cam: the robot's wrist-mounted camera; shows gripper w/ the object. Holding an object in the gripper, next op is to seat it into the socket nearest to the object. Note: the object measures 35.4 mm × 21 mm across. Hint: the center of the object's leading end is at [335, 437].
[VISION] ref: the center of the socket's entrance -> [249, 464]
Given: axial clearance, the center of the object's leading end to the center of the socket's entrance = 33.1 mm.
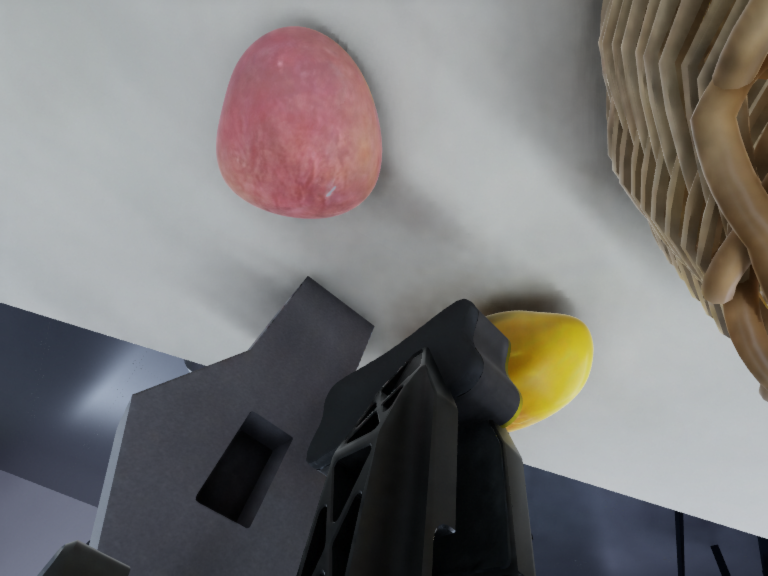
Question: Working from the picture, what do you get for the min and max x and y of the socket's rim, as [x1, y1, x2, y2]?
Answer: [193, 409, 294, 530]

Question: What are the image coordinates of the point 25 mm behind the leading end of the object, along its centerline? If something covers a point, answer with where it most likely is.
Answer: [383, 410]

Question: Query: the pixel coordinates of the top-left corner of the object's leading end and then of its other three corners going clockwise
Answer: [326, 391], [363, 419], [346, 491], [301, 460]

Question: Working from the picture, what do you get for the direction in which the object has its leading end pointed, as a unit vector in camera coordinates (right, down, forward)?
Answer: [-0.69, 0.55, 0.47]

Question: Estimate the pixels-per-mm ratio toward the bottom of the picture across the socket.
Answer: 2.7

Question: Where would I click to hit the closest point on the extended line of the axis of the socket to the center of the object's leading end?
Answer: [284, 441]

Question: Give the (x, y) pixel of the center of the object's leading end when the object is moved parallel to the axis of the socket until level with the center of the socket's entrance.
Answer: [296, 459]

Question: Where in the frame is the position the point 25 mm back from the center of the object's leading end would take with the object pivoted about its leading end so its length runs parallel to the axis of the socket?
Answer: [374, 416]

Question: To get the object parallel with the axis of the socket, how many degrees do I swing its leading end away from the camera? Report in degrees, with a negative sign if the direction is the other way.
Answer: 11

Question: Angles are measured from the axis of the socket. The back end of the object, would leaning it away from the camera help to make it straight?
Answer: No

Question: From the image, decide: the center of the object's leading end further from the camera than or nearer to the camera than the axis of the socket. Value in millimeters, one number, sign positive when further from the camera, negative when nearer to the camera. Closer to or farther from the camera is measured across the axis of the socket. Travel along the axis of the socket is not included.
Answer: 18.2

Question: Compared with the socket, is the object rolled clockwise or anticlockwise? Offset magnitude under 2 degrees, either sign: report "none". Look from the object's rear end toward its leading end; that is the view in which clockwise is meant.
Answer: none

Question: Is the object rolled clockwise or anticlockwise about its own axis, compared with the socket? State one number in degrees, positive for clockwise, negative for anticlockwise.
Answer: -1

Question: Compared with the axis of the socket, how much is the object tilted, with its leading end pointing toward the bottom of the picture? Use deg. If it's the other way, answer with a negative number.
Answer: 0
